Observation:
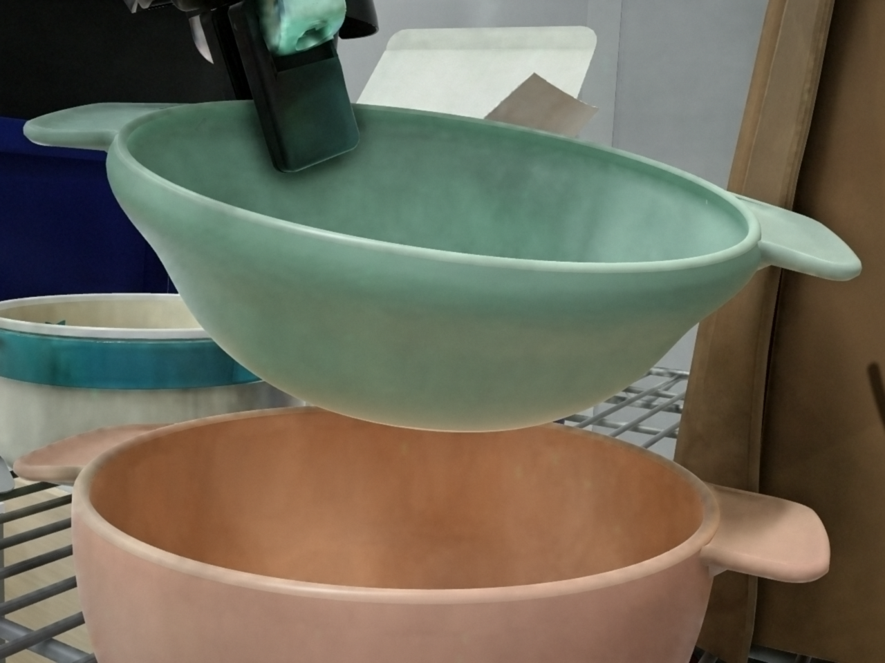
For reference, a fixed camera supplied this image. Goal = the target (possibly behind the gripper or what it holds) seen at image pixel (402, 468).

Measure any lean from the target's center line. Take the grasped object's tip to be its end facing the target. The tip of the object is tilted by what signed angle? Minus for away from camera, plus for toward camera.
-15°
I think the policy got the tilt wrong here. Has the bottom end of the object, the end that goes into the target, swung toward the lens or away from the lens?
away
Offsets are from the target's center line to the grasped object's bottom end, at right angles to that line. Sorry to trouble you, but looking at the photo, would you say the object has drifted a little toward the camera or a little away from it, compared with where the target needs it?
away
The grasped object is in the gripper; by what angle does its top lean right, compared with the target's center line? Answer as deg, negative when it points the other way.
5
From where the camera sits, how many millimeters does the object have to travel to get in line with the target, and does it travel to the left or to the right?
2 mm, to the left
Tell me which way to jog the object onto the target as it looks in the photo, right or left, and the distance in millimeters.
Left, 2 millimeters
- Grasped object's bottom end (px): (418, 342)
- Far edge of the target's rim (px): (406, 406)
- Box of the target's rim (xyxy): [90, 405, 704, 588]
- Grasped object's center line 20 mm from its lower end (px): (431, 251)
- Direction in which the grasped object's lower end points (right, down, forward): [-0.14, 0.92, 0.38]
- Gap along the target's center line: 23 mm
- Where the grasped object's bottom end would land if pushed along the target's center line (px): (413, 451)
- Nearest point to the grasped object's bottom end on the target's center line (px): (407, 352)
